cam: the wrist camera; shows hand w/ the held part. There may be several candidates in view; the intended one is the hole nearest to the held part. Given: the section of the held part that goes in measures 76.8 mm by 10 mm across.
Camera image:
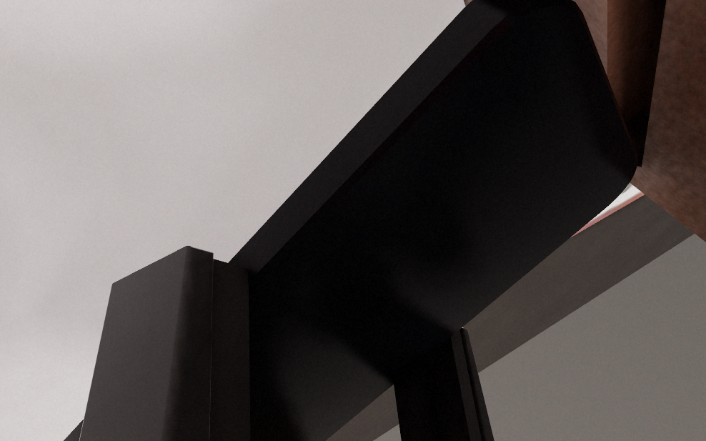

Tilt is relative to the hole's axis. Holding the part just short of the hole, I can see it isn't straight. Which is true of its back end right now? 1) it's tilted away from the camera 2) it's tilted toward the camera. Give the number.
1
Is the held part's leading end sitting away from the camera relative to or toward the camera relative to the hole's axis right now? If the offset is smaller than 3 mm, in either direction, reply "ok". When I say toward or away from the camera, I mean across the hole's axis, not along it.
ok
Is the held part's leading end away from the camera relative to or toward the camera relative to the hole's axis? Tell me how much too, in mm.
2.0 mm away
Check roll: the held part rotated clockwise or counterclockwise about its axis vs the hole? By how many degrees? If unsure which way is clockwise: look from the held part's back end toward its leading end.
5° counterclockwise
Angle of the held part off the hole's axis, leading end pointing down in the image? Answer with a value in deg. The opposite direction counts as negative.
-2
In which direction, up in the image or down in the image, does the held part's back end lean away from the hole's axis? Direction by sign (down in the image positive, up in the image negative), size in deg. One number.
2
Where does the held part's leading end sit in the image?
(602, 89)
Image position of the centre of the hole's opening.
(630, 63)
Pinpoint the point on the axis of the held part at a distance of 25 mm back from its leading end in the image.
(505, 178)
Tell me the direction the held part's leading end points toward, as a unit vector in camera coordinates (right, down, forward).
[0.69, -0.67, -0.28]
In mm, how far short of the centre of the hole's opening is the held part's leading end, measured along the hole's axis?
6.1 mm
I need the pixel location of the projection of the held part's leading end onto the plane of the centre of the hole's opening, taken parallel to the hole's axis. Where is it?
(627, 67)
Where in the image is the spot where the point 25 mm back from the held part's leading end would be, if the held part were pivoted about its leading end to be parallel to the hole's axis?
(503, 174)
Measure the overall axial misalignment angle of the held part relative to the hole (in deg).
9
